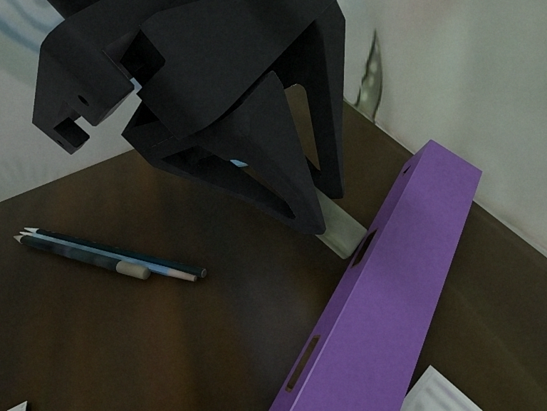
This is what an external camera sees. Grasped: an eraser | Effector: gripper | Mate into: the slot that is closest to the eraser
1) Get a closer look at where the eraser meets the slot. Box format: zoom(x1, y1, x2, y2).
zoom(280, 220, 380, 320)
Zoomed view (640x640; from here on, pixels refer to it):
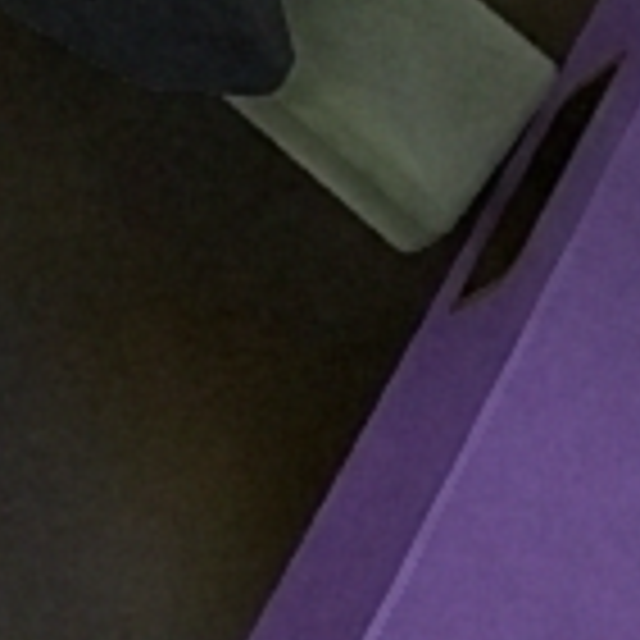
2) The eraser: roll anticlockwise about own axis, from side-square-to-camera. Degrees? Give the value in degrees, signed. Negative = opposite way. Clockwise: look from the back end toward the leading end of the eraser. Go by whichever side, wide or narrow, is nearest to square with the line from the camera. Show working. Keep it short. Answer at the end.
Across its leading end, its midline runs from (427, 252) to (548, 84)
Square to the camera, that would run from (409, 256) to (570, 75)
So it's rolled about 32° anticlockwise
=> 32
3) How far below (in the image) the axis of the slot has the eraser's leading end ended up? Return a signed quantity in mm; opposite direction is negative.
1.2
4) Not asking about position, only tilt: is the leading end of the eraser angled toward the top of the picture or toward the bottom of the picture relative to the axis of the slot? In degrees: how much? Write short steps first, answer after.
Leading end at (489, 166)
10 mm back along its center line: (387, 78)
If it were straight, that would be at (379, 88)
The difference has a component of 12.5 px toward the top of the picture
At about 13.08 px/mm, that's 12.5 / 13.08 = 1.0 mm
Its back end leans asin(1.0 / 10) = 6° that way, so its leading end points toward the bottom of the picture
=> down, 6°
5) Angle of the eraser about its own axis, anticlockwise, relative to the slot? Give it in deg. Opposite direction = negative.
0
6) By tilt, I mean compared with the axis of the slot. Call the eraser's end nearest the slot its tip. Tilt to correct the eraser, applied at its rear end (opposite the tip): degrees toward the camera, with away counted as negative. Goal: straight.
2°
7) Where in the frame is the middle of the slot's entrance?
(538, 181)
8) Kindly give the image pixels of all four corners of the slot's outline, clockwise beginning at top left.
(563, 100), (623, 58), (509, 272), (452, 304)
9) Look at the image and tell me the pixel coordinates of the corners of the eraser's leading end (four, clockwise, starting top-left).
(525, 100), (571, 68), (448, 239), (406, 265)
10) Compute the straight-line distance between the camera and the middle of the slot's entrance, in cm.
14.3 cm
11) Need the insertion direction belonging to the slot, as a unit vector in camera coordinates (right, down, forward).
[0.81, 0.58, -0.11]
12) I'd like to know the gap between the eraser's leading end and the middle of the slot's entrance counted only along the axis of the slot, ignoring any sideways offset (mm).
3.1 mm
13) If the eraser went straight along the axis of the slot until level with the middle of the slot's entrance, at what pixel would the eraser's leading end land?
(523, 190)
